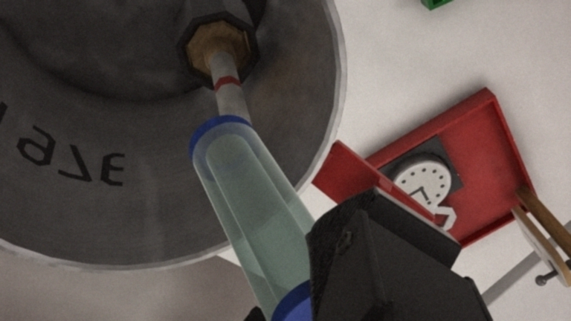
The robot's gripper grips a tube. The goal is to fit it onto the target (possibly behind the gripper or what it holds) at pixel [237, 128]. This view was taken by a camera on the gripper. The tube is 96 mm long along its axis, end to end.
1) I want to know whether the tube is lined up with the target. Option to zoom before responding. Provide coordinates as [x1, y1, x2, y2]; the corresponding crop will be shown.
[150, 70, 290, 210]
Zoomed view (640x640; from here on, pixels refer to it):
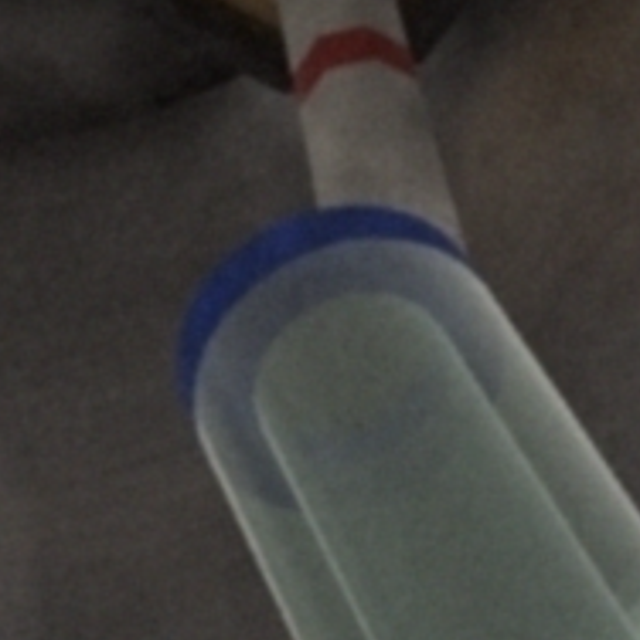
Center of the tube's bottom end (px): x=332, y=343
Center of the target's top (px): x=399, y=266
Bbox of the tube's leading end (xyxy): [175, 203, 483, 476]
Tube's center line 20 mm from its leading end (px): x=403, y=468
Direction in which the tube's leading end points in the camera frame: [-0.37, -0.53, 0.76]
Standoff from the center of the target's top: 9.0 mm
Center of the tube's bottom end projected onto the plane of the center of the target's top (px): x=322, y=292

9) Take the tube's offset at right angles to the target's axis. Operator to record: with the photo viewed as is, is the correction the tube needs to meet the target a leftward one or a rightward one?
Rightward

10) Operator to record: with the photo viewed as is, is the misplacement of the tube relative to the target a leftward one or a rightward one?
Leftward

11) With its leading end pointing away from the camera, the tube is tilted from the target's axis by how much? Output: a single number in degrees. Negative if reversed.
-3

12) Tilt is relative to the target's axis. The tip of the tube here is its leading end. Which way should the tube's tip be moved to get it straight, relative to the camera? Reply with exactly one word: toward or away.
away

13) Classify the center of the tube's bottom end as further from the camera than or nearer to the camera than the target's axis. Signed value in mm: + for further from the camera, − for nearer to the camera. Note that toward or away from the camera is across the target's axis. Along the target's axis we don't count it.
+1.0

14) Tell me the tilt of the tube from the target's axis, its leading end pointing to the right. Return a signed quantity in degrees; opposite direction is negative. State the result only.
-11

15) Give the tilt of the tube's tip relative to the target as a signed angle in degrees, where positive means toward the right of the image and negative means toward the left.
-11°
